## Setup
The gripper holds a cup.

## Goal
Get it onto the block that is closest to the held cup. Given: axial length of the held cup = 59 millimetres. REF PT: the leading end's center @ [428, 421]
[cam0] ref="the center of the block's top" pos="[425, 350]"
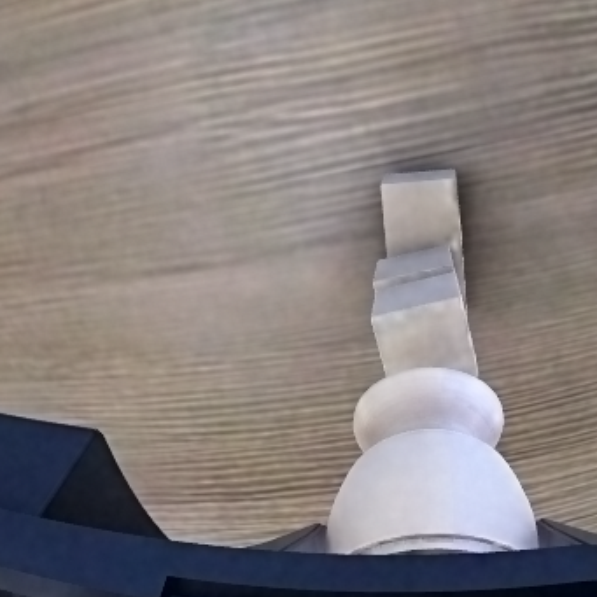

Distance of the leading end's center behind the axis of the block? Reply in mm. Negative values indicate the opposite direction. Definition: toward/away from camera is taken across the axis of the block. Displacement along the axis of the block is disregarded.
+7.4
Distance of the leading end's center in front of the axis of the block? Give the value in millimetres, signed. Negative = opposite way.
-7.4
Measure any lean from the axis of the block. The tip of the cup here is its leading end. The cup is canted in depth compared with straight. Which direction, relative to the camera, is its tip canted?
Toward the camera
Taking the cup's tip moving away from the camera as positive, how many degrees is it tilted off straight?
-15°
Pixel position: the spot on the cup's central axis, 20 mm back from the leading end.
[429, 474]
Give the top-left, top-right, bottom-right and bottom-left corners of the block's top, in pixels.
[368, 318], [459, 297], [480, 379], [392, 399]
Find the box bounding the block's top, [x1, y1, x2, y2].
[368, 297, 480, 399]
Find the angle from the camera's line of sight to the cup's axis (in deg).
44
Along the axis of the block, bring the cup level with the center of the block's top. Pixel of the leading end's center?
[426, 370]
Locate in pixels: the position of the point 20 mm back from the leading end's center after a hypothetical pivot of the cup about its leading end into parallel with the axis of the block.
[430, 458]
